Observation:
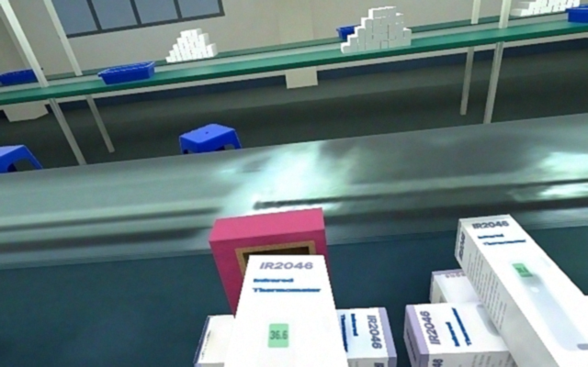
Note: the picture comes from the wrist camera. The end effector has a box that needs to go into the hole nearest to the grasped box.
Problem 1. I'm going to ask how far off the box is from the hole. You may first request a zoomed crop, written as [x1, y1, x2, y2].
[110, 97, 380, 367]
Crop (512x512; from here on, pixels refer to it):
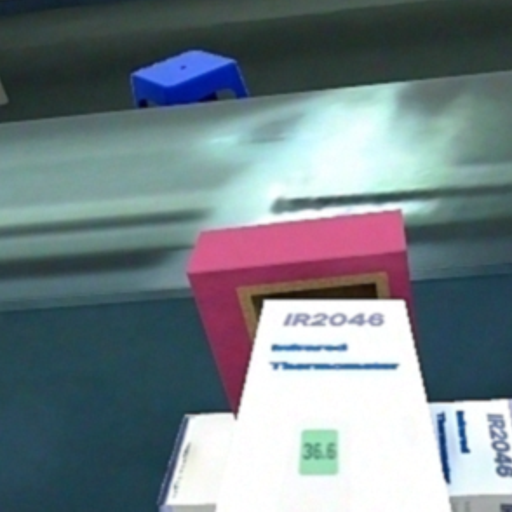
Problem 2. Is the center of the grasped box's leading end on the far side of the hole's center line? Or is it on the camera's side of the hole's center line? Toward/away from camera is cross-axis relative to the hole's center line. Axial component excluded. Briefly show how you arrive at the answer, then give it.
Leading end at [334, 359], hole at [322, 335]
Gap along the axis ≈ 25.4 mm
Pushed straight in, it lands at [335, 309]
Its miss has a component of 26.6 px towards the camera
Scale that way ≈ 1.92 px/mm
Offset = 26.6 / 1.92 = 13.9 mm
=> Camera's side
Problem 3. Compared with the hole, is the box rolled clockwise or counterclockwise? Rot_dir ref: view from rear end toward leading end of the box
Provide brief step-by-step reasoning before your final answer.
Across its leading end, its midline runs from [266, 360] to [401, 359]
Matched to the hole, that would run from [267, 368] to [401, 350]
So it's rolled about 8° clockwise
=> Clockwise
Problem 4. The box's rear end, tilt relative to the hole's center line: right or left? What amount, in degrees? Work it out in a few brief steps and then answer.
Leading end at [334, 359]
50 mm back along its center line: [333, 463]
If it were straight, that would be at [329, 496]
The difference has a component of 2.2 px right
At about 3.63 px/mm, that's 2.2 / 3.63 = 0.6 mm
Its rear end leans asin(0.6 / 50) = 1° that way, so its leading end points left
=> Right, 1°
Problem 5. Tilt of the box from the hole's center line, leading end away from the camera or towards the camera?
Away
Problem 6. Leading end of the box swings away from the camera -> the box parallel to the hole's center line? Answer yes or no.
No
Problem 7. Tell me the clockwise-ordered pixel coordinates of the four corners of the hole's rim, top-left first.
[250, 295], [375, 282], [389, 372], [274, 383]
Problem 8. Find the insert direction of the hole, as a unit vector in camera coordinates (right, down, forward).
[0.00, -0.49, 0.87]
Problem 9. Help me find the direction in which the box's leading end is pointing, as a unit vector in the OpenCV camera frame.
[-0.02, -0.26, 0.96]
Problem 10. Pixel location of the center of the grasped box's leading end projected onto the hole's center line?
[319, 387]
